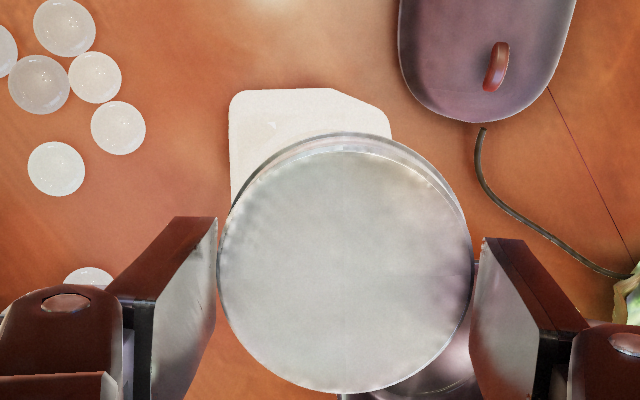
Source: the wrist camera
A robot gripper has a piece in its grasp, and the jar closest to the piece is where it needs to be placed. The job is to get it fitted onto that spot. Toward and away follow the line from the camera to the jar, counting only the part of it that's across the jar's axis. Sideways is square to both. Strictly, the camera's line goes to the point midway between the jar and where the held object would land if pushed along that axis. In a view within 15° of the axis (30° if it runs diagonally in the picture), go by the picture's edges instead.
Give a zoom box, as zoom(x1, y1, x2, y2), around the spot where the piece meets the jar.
zoom(100, 20, 480, 400)
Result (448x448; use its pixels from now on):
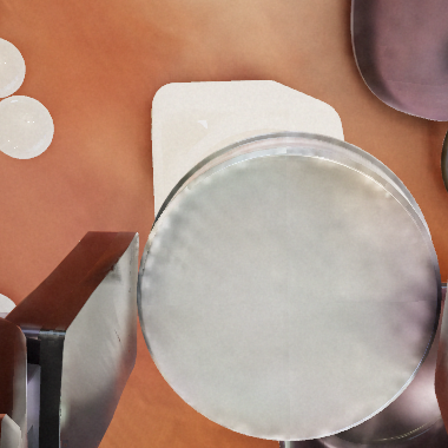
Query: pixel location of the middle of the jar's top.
(266, 225)
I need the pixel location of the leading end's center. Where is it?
(288, 276)
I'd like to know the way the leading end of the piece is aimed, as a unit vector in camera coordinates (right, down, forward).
[0.04, -0.24, 0.97]
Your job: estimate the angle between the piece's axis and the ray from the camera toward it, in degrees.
18 deg
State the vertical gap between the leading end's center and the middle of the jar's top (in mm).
36.5 mm
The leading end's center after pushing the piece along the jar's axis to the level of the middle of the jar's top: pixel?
(256, 217)
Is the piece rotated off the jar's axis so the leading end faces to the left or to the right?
Right
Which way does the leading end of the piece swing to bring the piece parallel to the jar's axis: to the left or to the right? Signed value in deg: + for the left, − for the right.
9
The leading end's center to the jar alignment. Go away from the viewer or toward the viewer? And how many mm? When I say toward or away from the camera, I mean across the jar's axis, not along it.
Away, 2.5 mm
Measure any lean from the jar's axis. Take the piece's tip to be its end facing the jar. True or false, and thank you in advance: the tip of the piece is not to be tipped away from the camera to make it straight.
True
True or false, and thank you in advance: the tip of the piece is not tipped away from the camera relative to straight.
False
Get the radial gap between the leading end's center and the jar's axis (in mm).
2.6 mm
